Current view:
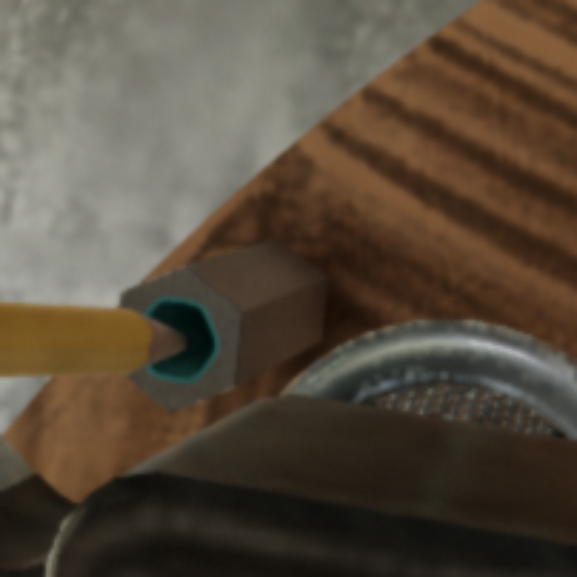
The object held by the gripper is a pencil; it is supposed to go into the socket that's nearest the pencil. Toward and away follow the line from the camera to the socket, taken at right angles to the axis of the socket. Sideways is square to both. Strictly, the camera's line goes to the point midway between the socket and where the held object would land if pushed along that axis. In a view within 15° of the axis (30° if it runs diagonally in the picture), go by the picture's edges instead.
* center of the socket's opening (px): [176, 339]
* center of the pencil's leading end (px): [189, 342]
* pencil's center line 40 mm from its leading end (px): [20, 339]
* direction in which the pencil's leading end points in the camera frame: [0.45, 0.17, 0.88]
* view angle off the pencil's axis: 25 degrees
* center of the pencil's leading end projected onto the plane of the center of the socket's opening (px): [197, 339]
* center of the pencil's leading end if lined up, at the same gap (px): [168, 343]
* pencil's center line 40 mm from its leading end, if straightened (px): [69, 392]
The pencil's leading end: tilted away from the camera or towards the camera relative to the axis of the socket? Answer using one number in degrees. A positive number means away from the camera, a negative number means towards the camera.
-4
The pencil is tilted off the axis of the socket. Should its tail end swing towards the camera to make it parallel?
yes
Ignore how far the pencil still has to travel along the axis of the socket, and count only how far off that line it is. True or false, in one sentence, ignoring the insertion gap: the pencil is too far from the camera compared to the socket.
False, it is not too far from the camera.
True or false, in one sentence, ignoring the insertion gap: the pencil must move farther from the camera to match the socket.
True, it must move farther from the camera.
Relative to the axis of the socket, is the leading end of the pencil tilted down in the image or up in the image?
down
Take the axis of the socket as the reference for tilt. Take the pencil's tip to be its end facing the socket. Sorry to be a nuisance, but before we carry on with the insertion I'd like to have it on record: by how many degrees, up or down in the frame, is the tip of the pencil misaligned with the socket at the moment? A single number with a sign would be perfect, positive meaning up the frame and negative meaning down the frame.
-9°
